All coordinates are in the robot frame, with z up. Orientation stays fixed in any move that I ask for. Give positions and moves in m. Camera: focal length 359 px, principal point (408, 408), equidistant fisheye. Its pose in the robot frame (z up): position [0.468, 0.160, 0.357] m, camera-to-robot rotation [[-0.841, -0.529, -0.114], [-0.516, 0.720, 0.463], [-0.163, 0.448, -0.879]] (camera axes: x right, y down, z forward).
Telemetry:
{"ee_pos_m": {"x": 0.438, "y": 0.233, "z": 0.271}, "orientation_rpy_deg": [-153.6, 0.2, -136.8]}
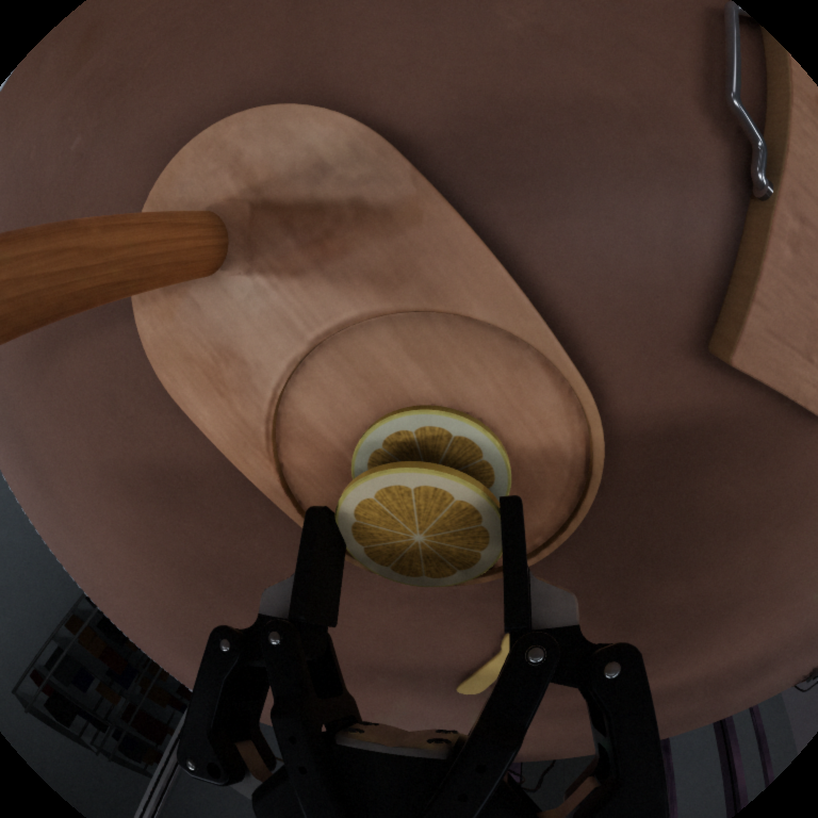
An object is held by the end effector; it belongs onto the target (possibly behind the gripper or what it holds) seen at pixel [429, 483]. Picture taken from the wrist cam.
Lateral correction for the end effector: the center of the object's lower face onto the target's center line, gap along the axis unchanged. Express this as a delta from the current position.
{"x": 0.004, "y": -0.008, "z": 0.000}

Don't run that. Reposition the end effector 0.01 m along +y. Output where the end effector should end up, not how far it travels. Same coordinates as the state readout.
{"x": 0.438, "y": 0.243, "z": 0.271}
